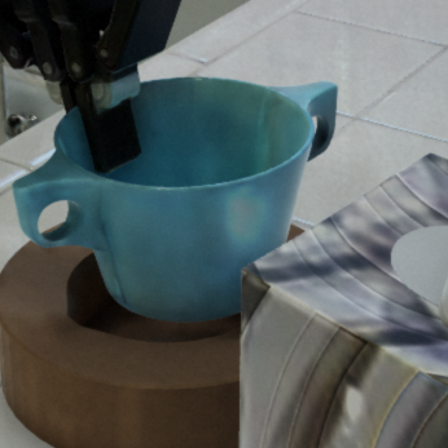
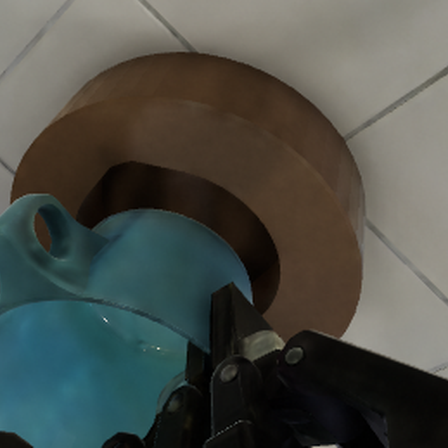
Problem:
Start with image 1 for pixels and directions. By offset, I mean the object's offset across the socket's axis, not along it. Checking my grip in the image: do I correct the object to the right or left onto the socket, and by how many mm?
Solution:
Left, 7.9 mm

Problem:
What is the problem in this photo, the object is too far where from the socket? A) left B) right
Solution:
B

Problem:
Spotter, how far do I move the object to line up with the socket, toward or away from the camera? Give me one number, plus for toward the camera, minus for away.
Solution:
-1.2 mm
